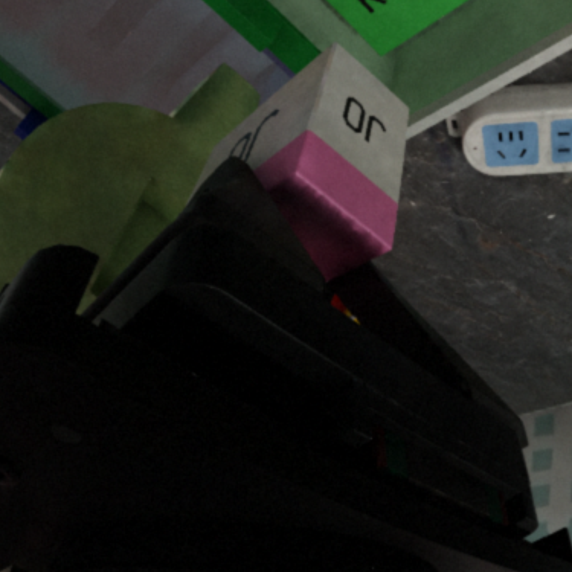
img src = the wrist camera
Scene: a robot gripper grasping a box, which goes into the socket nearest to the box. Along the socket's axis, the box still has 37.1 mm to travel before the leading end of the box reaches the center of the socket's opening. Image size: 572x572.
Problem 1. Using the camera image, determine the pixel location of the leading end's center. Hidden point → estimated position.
(224, 230)

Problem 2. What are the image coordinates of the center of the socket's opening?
(156, 255)

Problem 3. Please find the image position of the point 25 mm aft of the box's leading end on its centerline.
(274, 195)

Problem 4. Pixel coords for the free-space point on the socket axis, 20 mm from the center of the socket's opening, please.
(188, 237)

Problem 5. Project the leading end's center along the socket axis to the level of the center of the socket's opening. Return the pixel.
(161, 263)

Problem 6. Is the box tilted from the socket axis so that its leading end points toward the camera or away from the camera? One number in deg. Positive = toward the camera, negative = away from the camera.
-1

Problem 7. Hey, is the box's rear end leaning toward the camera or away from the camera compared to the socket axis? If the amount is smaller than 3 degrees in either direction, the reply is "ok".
ok

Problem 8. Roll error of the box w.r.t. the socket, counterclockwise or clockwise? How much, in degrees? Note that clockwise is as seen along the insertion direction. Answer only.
0 degrees

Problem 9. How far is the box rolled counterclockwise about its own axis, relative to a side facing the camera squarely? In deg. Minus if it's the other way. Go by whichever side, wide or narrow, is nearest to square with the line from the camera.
26

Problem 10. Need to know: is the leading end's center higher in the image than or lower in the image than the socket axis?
Lower
